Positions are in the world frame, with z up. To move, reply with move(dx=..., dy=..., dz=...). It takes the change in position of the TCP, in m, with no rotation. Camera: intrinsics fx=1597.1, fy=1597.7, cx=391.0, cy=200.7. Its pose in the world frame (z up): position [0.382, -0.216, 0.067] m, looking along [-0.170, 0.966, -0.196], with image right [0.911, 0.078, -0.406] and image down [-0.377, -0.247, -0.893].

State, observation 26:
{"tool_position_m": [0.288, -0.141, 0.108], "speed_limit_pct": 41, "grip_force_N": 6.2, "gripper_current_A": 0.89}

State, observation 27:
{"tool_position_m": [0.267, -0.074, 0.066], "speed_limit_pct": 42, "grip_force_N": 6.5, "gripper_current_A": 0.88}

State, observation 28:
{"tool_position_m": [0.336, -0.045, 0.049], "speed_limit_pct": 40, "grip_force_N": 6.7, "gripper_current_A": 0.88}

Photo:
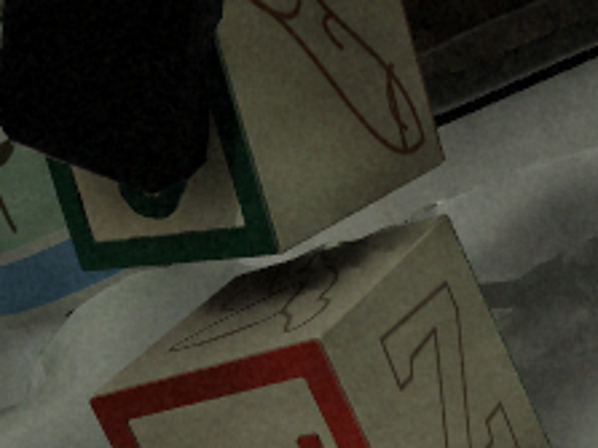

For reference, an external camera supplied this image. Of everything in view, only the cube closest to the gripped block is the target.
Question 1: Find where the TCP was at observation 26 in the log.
[0.288, -0.141, 0.108]
